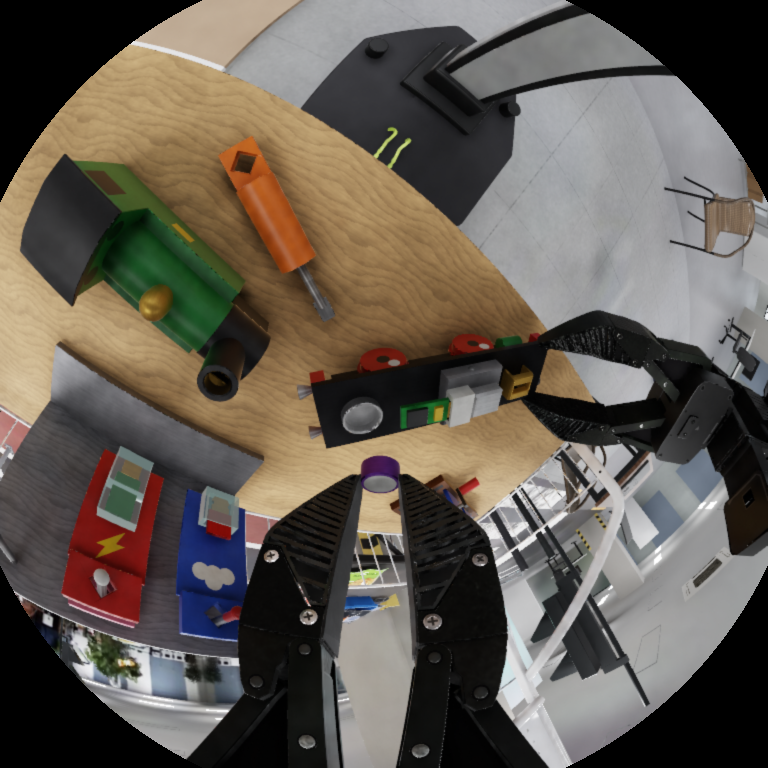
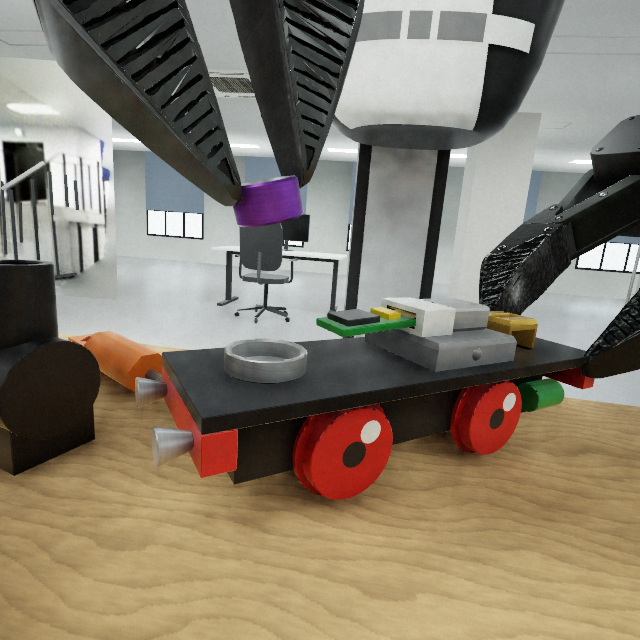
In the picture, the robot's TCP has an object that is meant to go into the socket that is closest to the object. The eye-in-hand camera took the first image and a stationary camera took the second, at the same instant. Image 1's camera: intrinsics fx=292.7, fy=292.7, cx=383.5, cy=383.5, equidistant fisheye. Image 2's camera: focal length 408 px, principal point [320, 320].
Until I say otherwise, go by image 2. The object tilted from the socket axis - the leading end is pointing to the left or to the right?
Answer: right
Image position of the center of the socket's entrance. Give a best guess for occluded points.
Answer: [266, 349]
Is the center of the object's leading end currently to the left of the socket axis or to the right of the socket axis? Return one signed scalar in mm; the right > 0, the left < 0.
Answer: 0
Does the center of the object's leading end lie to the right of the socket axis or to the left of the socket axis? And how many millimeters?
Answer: 0 mm
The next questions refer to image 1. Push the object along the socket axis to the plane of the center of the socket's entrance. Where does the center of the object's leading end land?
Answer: [363, 416]
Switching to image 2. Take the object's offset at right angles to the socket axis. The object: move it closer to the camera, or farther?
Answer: Closer
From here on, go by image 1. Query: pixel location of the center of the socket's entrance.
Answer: [363, 419]
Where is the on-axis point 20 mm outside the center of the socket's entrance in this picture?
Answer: [371, 445]
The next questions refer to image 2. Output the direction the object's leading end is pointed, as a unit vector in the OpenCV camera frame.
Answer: [0.16, 0.91, 0.38]
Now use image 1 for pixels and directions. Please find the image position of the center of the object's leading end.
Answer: [380, 466]
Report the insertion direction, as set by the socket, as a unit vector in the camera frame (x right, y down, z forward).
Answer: [-0.27, -0.57, 0.78]
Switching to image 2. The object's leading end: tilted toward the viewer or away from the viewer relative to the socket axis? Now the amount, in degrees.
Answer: away, 9.0°
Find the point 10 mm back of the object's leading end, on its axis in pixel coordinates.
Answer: [263, 180]
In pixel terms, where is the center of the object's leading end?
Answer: [270, 219]
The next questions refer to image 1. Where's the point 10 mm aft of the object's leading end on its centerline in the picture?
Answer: [380, 484]
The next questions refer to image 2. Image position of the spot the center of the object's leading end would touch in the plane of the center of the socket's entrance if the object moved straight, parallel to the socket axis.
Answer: [265, 347]
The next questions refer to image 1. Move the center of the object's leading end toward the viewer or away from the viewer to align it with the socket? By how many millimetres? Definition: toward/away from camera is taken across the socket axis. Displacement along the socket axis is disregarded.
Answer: away, 2 mm
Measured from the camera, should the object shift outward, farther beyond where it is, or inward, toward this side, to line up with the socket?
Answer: Outward
